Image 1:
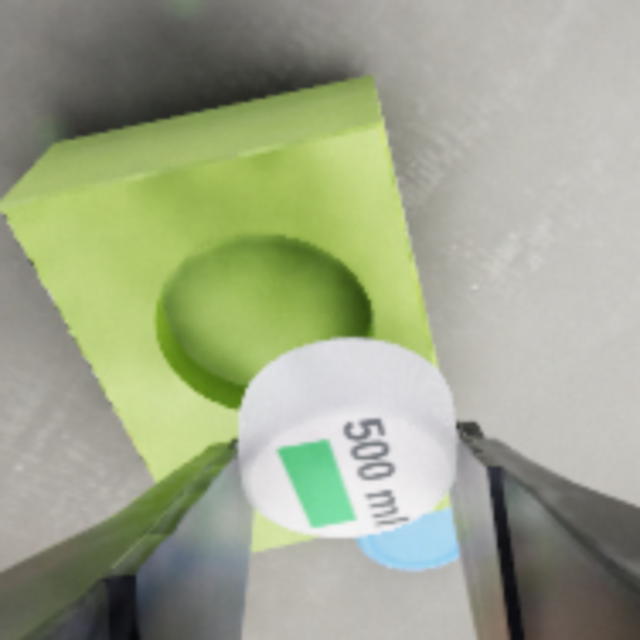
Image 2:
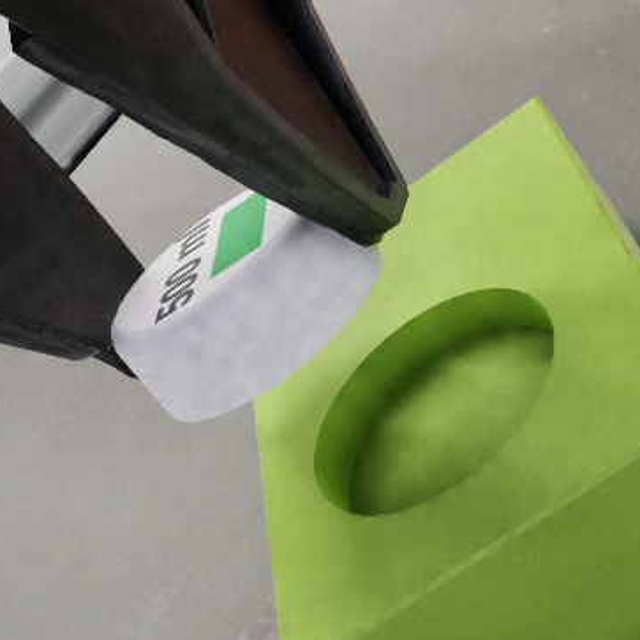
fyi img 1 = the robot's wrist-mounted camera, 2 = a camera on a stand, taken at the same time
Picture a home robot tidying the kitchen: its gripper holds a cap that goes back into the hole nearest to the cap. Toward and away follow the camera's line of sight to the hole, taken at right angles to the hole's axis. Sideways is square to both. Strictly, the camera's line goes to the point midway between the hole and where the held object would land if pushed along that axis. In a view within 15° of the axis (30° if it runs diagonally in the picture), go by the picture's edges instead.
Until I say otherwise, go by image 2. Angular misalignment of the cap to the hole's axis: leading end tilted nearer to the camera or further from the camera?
nearer

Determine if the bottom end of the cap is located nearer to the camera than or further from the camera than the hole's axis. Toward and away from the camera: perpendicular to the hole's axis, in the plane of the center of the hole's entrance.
further

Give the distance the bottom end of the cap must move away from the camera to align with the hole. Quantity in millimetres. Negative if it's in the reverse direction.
-11.6

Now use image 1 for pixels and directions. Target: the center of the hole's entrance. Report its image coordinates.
x=268, y=331

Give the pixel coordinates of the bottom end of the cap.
x=348, y=416

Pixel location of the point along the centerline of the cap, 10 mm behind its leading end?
x=350, y=467

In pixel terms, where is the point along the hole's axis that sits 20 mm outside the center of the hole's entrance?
x=258, y=407

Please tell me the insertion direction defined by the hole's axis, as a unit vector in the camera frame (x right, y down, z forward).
[-0.13, -0.55, 0.83]

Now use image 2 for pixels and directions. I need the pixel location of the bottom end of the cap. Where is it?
x=273, y=327

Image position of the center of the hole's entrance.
x=429, y=396

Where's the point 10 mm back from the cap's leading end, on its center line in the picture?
x=221, y=265

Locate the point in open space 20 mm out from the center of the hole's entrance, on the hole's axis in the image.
x=331, y=287

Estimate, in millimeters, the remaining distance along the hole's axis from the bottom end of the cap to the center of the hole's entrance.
15.5 mm

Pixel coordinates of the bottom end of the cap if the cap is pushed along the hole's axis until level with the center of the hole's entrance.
x=348, y=405

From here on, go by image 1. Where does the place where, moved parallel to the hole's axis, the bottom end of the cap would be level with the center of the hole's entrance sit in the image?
x=346, y=358

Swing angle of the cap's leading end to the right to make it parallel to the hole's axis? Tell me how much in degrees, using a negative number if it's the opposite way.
1
